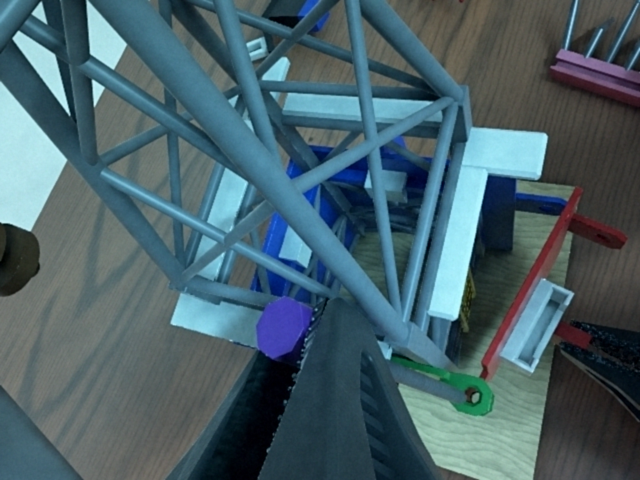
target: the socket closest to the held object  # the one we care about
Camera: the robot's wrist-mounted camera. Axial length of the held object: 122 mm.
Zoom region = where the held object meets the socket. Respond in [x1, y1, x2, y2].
[420, 350, 520, 450]
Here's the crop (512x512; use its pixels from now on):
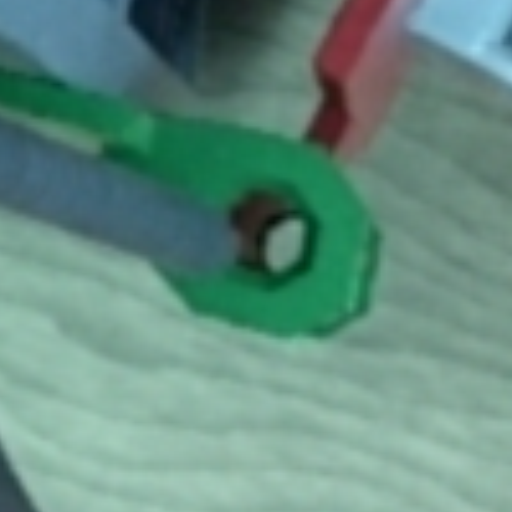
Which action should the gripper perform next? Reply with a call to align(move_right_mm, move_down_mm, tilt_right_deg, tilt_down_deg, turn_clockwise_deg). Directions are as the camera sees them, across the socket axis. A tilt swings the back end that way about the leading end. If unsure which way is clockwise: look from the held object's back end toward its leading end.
align(2.6, -1.7, 17, 7, 0)
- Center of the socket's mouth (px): (259,230)
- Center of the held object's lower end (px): (226,250)
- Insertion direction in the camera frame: [0.32, 0.31, 0.90]
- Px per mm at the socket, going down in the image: 12.6
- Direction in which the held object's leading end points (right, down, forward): [0.58, 0.37, 0.72]
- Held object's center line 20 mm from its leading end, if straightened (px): (207,242)
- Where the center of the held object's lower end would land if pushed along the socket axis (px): (229,251)
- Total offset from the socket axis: 3.1 mm
